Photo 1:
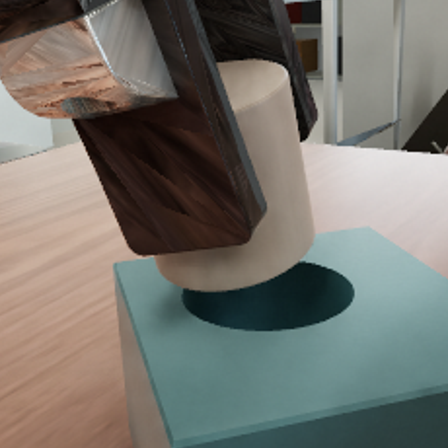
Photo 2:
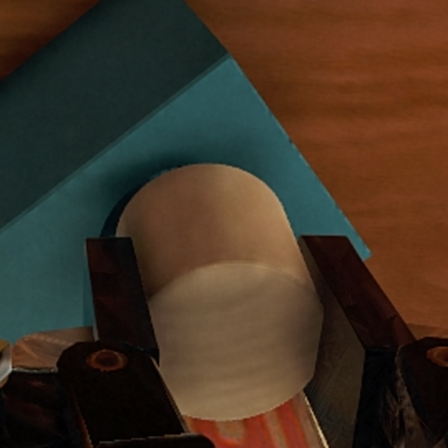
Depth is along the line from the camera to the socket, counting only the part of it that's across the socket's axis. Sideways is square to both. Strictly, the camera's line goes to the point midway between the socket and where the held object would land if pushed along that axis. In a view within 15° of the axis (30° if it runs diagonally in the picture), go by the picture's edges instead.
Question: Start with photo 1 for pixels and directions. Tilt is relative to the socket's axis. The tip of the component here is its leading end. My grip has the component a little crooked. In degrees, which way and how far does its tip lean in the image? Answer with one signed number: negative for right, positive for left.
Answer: -9°
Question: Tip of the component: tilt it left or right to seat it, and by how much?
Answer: Left by 9°
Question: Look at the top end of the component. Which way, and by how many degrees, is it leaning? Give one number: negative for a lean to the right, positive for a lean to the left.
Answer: +9°
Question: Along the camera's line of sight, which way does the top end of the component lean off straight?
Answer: Toward the camera
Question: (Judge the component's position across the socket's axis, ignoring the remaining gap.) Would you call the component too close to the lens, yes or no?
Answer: No
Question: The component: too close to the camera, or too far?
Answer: Too far
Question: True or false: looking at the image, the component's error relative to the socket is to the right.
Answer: False
